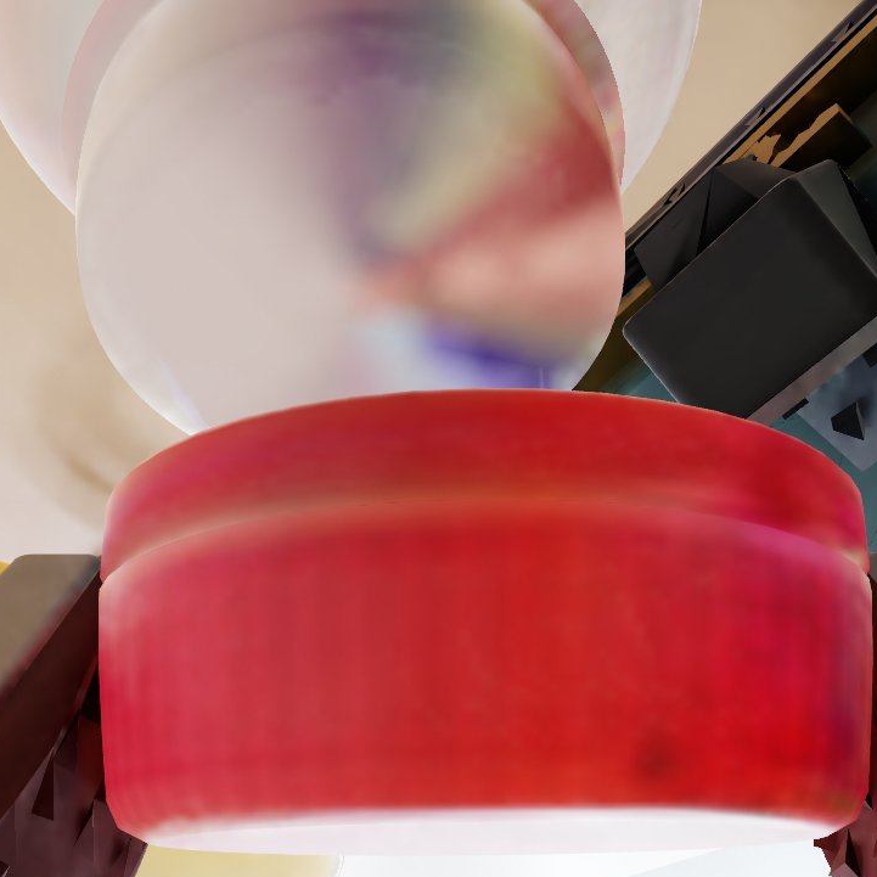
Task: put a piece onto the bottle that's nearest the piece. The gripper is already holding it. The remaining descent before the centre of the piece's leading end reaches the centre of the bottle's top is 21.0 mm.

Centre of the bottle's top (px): (360, 297)
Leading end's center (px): (484, 535)
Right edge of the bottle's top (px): (629, 272)
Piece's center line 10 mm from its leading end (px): (486, 709)
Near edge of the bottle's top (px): (322, 31)
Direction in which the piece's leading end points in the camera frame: [-0.01, -0.97, 0.23]
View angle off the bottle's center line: 39 deg
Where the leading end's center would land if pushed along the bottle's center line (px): (451, 292)
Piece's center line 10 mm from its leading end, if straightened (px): (505, 683)

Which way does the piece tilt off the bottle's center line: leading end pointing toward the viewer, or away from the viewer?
Toward

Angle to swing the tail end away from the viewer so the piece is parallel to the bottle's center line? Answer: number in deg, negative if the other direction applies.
-22

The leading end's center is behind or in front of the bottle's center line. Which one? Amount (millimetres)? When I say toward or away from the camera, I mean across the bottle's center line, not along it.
0.3 mm behind

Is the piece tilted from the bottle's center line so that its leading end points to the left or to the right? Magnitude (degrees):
6 deg right

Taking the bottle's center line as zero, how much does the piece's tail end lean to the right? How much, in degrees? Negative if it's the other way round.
-6
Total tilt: 23 deg
